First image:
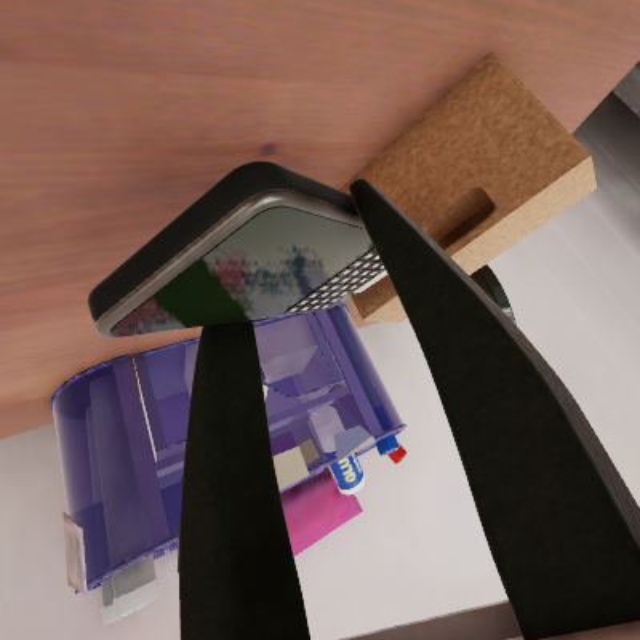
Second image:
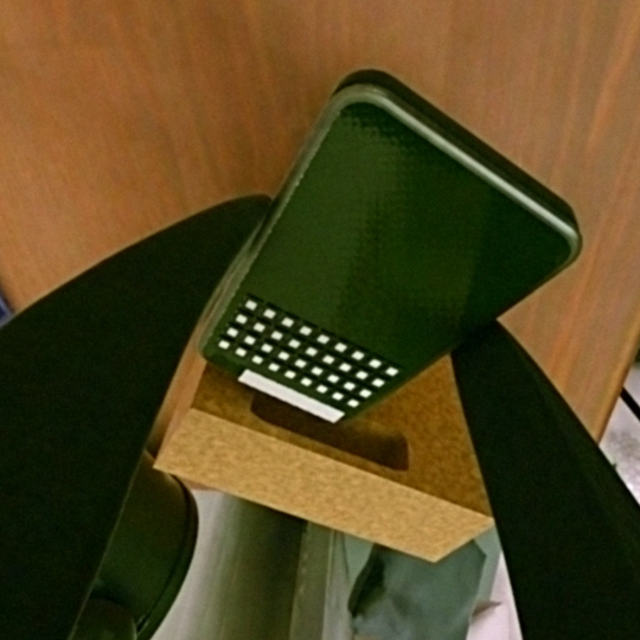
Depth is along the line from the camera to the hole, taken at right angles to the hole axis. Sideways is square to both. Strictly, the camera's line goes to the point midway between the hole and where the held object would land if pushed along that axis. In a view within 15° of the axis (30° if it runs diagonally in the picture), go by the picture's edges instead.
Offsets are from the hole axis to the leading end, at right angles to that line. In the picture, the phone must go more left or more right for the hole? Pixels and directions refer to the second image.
More right
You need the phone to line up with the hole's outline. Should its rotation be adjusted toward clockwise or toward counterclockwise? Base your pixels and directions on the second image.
It should be adjusted toward counterclockwise.
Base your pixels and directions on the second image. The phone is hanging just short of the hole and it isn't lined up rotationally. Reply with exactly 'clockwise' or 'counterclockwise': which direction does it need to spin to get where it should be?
counterclockwise
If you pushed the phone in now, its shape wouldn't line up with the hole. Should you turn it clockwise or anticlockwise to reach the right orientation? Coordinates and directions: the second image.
Turn it anticlockwise.
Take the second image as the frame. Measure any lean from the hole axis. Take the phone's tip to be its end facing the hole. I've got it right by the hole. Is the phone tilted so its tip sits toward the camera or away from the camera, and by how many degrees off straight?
Tip away from the camera, 6.6°
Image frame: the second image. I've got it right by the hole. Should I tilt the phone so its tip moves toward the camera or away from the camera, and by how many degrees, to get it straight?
Tip toward the camera, 6.6°
